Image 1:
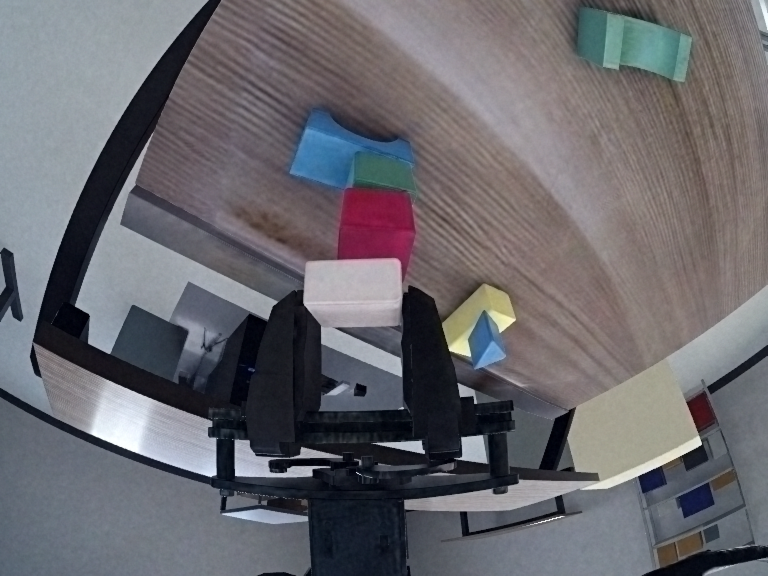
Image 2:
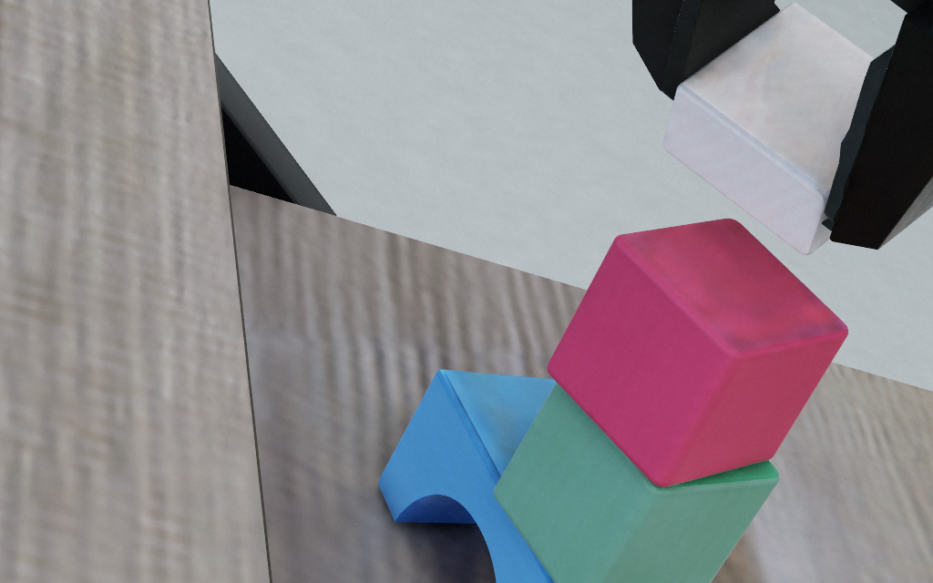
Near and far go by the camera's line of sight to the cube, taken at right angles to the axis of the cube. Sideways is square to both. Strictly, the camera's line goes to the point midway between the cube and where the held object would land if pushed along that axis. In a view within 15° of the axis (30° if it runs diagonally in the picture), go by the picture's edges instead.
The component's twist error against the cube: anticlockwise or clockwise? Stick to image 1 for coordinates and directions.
The twist error is anticlockwise.

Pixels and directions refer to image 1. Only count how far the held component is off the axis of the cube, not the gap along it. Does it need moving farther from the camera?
Yes.

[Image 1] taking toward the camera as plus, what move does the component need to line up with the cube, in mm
-8 mm

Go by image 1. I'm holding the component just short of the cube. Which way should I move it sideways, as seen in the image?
Right.

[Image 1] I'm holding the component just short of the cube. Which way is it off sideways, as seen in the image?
Left.

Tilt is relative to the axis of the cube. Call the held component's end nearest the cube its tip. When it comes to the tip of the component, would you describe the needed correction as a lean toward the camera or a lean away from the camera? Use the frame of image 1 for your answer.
Away

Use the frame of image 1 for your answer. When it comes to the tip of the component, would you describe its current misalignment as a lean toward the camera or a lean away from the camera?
Toward

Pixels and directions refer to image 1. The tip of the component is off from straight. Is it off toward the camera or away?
toward
